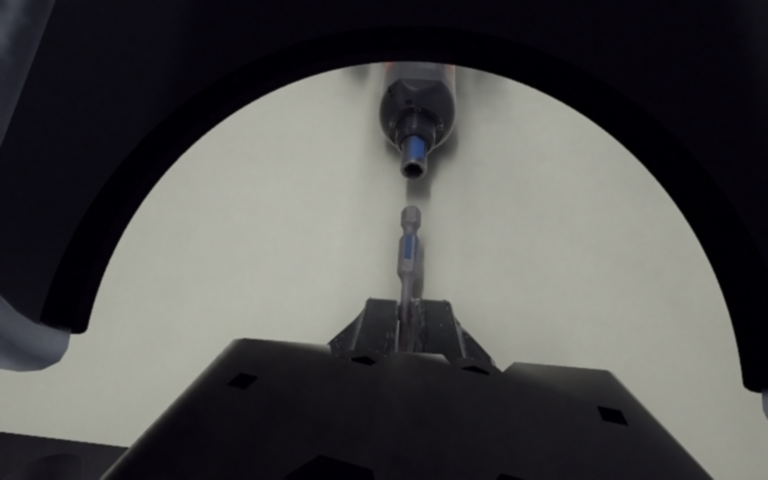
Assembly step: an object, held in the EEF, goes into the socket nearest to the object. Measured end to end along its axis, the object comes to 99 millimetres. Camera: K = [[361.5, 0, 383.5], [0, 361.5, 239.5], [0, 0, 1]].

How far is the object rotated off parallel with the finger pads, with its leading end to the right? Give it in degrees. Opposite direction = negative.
0
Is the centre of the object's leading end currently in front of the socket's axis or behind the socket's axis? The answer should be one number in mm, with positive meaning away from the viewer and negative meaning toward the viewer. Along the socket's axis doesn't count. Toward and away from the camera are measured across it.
0.6
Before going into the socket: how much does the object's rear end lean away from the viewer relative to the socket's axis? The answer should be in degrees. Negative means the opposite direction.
6
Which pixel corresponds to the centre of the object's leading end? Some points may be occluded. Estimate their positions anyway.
(411, 209)
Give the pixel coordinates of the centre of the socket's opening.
(413, 171)
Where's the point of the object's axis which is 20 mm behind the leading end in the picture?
(408, 259)
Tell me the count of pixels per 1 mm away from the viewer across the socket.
1.9
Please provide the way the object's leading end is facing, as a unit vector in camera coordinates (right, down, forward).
[0.09, -0.87, 0.48]
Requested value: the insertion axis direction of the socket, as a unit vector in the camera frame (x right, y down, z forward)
[0.09, -0.82, 0.57]
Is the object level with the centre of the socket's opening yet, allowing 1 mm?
no
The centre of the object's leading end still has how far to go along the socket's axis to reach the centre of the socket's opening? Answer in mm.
19.1 mm
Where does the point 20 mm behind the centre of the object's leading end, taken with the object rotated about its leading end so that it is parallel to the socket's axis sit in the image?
(408, 256)
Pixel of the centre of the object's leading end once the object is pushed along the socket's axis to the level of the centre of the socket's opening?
(413, 172)
